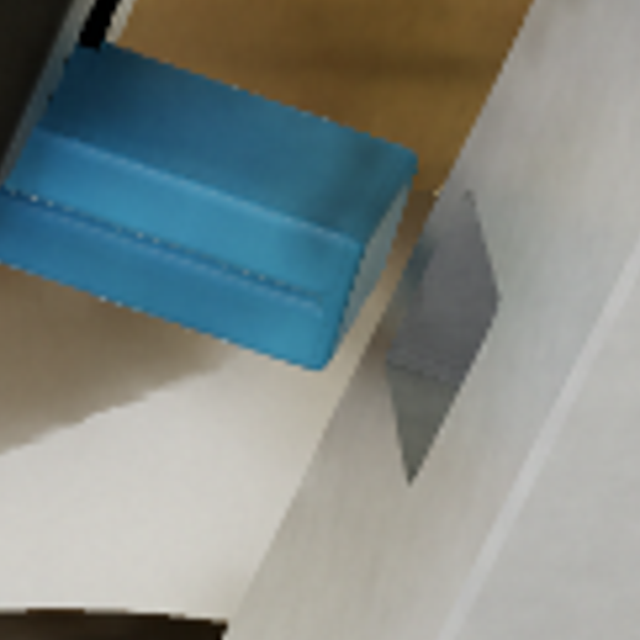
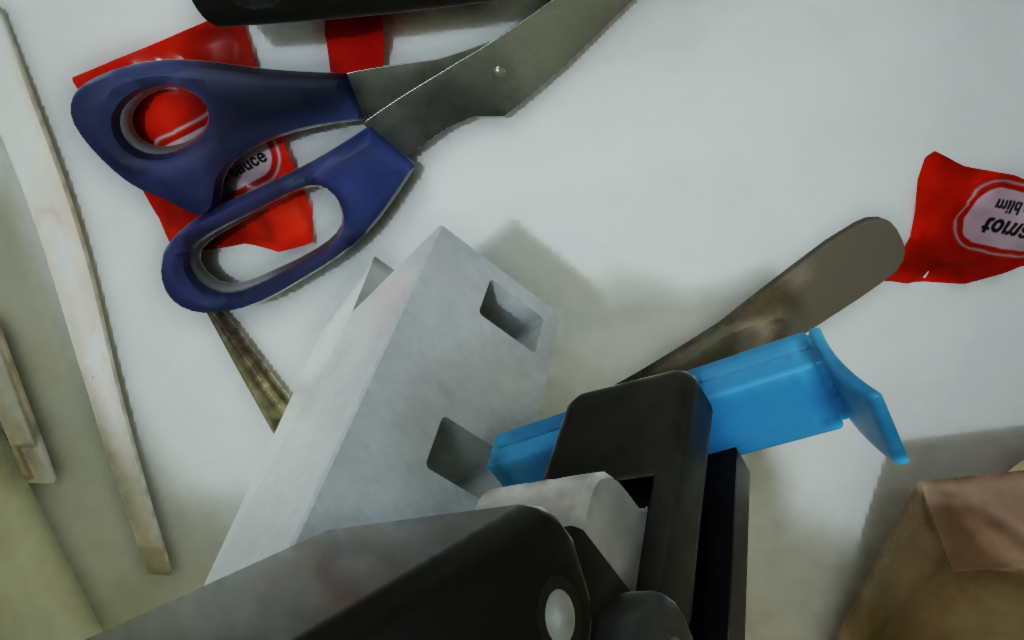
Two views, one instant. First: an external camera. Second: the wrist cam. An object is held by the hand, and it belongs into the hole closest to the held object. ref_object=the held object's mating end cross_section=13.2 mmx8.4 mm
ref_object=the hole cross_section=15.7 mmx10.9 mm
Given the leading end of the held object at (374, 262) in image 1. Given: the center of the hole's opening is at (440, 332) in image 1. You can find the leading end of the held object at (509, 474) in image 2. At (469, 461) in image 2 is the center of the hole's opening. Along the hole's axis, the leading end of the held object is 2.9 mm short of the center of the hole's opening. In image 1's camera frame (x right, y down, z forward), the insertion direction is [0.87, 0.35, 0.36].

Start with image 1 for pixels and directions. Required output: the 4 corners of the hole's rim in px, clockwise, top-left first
(469, 182), (502, 304), (408, 492), (383, 358)
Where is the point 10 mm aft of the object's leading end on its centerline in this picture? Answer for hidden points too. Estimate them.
(192, 196)
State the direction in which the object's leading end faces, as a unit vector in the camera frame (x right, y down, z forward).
[0.94, 0.34, 0.05]
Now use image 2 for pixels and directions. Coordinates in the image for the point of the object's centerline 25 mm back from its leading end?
(636, 436)
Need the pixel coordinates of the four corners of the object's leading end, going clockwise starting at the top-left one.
(494, 433), (532, 480), (524, 515), (484, 467)
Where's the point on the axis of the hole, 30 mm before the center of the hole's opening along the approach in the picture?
(584, 399)
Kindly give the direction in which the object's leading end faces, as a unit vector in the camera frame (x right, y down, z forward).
[-0.83, 0.34, 0.44]
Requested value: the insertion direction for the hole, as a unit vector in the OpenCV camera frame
[-0.62, 0.45, 0.65]
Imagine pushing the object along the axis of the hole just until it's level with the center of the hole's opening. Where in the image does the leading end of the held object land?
(500, 478)
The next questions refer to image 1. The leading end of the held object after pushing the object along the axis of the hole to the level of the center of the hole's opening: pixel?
(425, 281)
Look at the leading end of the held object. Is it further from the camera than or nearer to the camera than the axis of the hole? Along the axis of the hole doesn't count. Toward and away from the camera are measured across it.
Further
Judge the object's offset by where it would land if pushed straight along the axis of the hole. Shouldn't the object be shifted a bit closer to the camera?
Yes
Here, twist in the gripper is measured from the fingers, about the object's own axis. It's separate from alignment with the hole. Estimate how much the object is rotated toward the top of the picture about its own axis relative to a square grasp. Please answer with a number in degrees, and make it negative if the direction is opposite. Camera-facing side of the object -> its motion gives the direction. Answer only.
1
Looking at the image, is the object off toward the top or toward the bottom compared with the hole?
It's off toward the top of the image.
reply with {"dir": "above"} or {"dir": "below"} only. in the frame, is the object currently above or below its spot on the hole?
{"dir": "above"}
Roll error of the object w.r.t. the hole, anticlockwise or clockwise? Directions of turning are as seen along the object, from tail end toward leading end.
Clockwise
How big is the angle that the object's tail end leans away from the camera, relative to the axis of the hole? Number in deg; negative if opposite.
18
